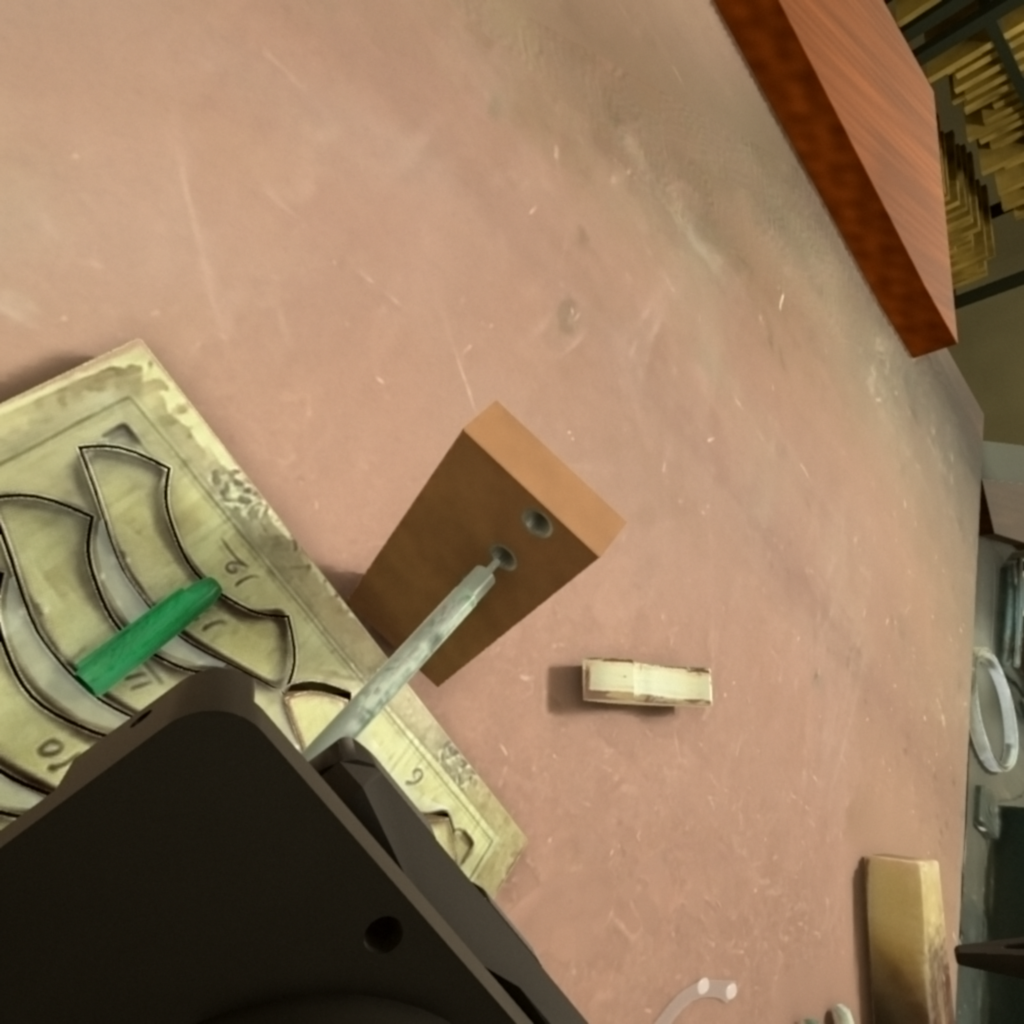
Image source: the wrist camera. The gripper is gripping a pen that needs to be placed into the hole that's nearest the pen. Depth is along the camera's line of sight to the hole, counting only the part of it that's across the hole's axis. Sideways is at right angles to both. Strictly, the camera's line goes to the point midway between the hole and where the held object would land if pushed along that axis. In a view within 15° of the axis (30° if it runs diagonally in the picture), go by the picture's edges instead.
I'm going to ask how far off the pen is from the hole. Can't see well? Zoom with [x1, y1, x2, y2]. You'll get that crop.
[410, 520, 530, 640]
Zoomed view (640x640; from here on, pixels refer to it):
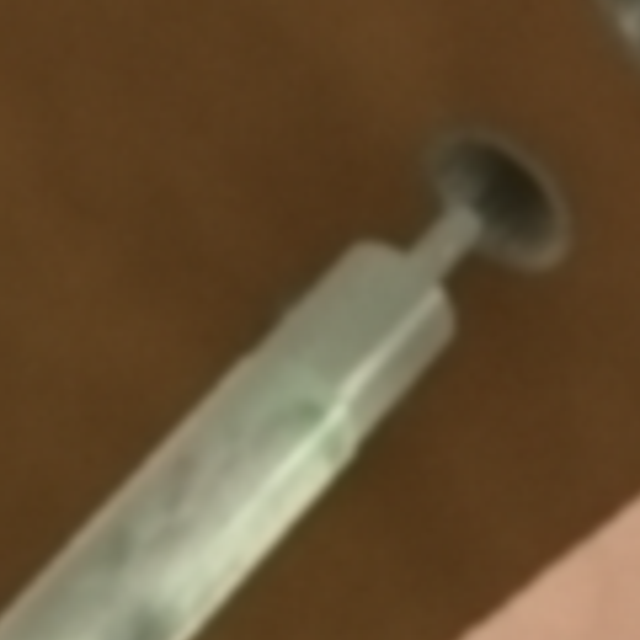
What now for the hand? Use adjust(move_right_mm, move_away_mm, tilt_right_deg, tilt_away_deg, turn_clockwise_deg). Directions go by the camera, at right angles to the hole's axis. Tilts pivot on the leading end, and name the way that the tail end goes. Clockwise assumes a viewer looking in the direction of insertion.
adjust(0.3, -0.5, 0, -2, 0)
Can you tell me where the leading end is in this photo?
(472, 214)
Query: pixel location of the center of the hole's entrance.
(494, 198)
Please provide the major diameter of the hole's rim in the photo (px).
145 px
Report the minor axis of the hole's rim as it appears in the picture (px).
86 px
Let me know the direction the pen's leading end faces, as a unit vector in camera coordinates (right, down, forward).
[0.55, -0.57, 0.61]
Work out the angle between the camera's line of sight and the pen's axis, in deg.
56°
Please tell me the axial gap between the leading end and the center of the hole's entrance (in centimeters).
0.15 cm
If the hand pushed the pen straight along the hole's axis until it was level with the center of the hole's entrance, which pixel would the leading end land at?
(486, 198)
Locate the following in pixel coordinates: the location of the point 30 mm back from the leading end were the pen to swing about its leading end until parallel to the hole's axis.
(151, 569)
